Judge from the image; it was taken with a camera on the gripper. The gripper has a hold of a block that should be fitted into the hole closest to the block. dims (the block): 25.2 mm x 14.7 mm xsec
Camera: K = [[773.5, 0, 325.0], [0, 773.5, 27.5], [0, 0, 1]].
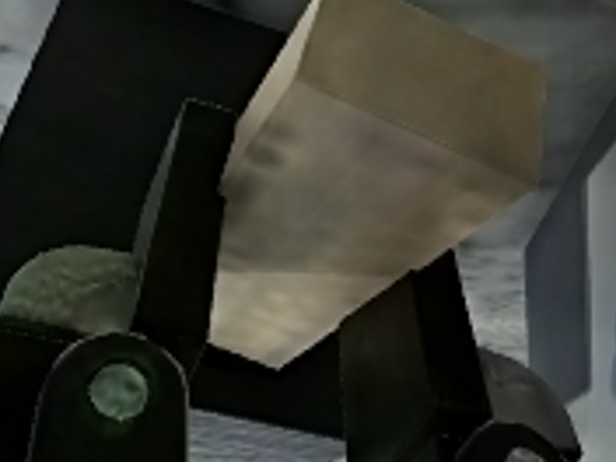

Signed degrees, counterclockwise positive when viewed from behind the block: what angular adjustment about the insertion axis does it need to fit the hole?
+7.7
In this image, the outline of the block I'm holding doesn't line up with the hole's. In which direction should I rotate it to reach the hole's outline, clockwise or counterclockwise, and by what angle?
Counterclockwise, 7.7°.
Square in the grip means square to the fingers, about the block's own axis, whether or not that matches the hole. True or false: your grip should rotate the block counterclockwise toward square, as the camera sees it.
True
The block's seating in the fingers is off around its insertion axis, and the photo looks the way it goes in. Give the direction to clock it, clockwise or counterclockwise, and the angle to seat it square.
counterclockwise, 7.9°
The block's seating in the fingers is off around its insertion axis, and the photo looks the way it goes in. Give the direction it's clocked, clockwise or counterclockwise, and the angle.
clockwise, 7.9°
